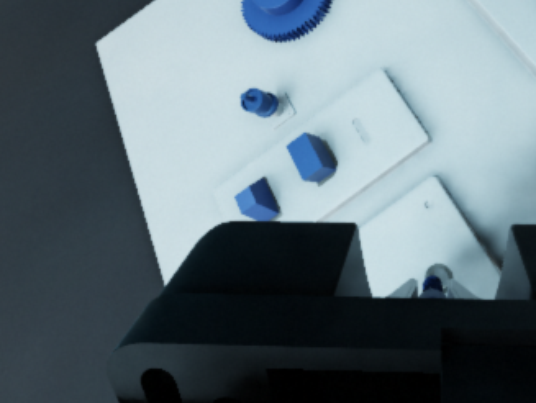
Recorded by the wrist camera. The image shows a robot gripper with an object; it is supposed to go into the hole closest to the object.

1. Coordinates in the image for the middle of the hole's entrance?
[439, 278]
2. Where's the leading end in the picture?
[432, 285]
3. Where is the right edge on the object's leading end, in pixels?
[442, 285]
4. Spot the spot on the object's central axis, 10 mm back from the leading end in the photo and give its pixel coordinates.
[432, 295]
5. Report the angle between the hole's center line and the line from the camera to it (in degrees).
14°
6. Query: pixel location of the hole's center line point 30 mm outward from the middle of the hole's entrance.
[424, 292]
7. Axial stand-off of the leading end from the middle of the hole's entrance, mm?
Hard to tell when looking along the axis: probably 10 to 31 mm. A side view would settle it.
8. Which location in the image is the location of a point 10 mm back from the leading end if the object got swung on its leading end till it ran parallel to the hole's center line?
[427, 290]
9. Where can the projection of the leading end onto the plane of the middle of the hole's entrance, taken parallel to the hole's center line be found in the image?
[439, 279]
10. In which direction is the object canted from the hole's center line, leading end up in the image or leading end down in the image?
up
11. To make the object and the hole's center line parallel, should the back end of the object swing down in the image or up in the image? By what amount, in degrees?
up, 10°
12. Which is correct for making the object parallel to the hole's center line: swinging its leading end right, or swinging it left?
right
